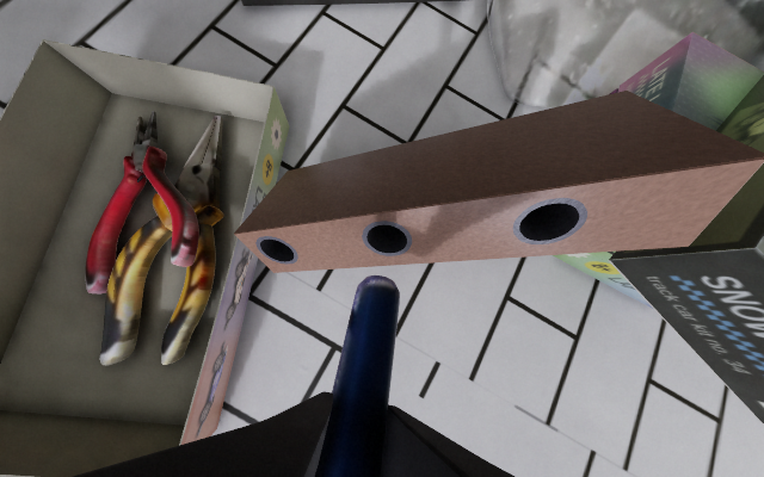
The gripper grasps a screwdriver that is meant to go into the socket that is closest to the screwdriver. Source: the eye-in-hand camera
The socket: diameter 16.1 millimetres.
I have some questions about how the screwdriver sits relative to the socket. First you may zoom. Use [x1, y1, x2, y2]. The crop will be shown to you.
[210, 90, 560, 440]
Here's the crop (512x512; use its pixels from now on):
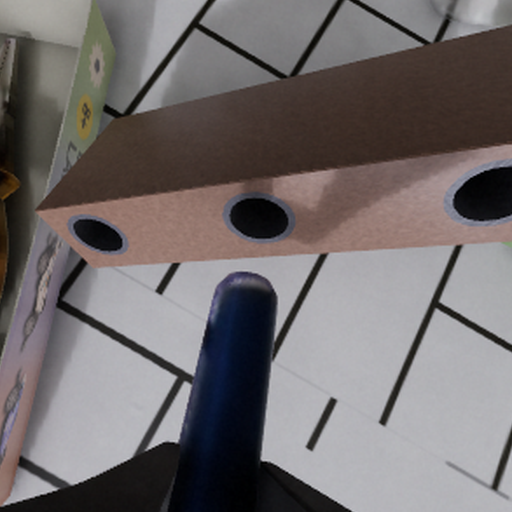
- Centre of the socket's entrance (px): (258, 219)
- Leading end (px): (249, 278)
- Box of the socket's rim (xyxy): [229, 197, 288, 238]
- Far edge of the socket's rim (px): (255, 238)
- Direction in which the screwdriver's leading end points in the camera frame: [0.15, -0.77, 0.62]
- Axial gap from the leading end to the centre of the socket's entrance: 18.7 mm
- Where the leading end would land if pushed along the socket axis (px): (260, 221)

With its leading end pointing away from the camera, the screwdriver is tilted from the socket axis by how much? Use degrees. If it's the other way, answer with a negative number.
-5

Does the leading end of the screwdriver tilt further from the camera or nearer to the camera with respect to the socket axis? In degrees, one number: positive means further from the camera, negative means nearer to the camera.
-5
